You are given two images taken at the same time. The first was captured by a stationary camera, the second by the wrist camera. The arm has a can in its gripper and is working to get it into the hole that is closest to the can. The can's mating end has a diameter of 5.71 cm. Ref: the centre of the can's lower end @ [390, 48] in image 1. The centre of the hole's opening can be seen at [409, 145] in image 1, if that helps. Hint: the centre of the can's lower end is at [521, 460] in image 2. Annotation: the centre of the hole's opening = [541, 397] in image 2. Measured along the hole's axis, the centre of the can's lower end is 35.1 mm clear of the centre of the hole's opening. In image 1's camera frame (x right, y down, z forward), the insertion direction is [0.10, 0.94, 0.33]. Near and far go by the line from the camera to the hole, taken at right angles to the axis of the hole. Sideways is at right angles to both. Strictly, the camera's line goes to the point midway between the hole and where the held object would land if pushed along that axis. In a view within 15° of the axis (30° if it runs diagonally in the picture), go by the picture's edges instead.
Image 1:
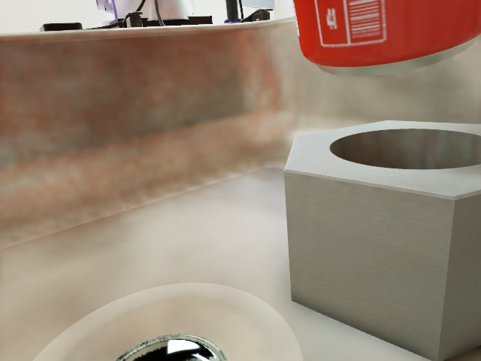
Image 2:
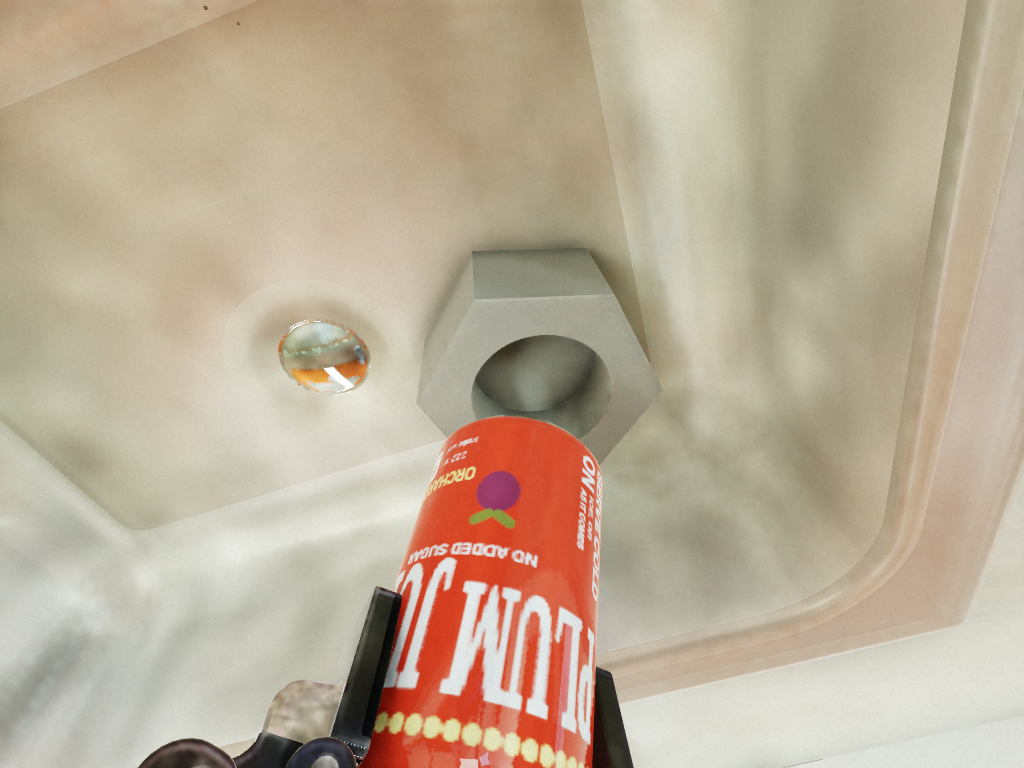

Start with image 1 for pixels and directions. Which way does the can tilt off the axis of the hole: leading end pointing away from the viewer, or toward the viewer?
Away
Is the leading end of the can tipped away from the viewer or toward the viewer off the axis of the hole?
Away
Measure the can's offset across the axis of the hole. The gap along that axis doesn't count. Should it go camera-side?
No.
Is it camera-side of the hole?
Yes.
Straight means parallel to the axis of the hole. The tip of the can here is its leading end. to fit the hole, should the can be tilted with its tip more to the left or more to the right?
left
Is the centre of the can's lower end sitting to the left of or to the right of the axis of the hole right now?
Left
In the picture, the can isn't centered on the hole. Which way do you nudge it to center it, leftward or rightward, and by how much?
Rightward, 7.6 mm
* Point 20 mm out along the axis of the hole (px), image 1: [412, 90]
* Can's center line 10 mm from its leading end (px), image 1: [389, 16]
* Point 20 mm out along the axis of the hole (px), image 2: [548, 427]
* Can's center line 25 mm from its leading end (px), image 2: [510, 522]
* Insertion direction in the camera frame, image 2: [-0.08, -0.55, 0.83]
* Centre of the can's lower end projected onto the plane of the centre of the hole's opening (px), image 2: [513, 402]
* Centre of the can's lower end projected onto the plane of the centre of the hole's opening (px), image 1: [386, 151]
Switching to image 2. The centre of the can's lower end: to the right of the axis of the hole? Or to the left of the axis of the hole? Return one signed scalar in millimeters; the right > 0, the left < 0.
-11.8
